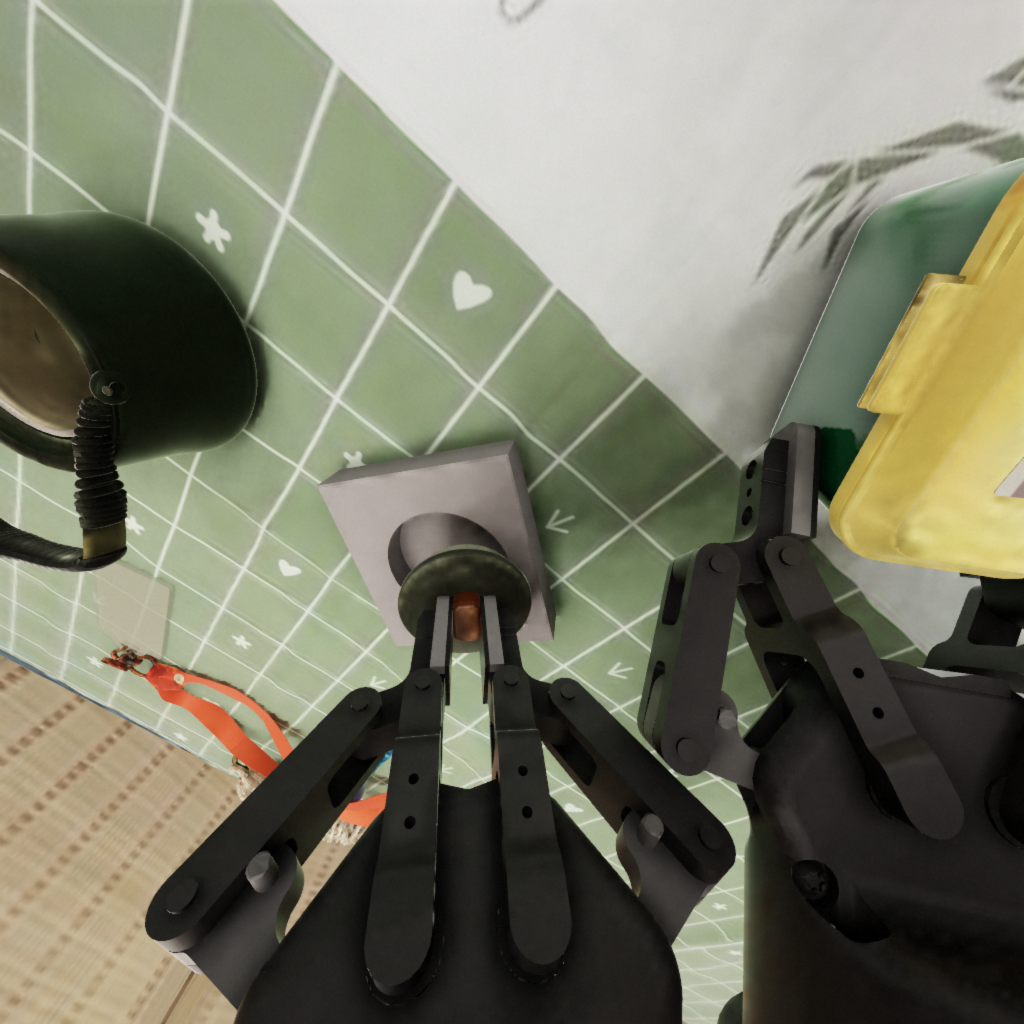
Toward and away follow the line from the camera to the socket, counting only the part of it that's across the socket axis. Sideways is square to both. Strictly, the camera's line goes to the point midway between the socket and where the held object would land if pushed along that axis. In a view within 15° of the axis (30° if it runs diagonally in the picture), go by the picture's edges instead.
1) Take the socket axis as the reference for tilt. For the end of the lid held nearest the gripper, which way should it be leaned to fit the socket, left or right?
left

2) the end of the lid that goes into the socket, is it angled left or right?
left

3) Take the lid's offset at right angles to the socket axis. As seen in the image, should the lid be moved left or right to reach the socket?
Left

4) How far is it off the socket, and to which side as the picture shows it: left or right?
11 mm to the right
